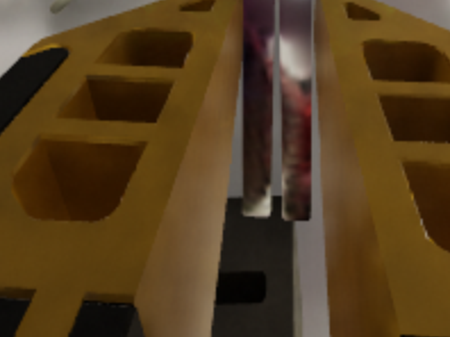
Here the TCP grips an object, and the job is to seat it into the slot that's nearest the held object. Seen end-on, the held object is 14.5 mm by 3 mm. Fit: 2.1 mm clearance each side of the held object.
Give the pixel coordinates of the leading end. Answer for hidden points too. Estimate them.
[276, 213]
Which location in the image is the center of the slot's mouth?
[222, 287]
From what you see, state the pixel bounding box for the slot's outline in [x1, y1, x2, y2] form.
[178, 271, 266, 305]
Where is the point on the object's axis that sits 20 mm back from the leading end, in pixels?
[276, 137]
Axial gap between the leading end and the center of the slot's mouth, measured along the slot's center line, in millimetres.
15.5 mm
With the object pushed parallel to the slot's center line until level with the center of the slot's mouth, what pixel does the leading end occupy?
[282, 277]
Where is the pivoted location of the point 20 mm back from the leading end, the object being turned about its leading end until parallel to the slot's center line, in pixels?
[269, 128]
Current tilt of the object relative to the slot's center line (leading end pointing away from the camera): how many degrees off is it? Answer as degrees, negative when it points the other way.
9
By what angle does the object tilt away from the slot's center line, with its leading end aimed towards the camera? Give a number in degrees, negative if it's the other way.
-9
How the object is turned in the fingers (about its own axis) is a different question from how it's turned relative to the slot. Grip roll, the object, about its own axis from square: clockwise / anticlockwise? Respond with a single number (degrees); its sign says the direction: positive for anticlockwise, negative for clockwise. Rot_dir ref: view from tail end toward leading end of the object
0
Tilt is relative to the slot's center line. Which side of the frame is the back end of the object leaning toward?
Right
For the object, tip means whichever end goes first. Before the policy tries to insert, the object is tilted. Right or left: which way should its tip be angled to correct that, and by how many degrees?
Right, 3 degrees
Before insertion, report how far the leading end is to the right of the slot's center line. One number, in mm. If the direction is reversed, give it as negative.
12.9
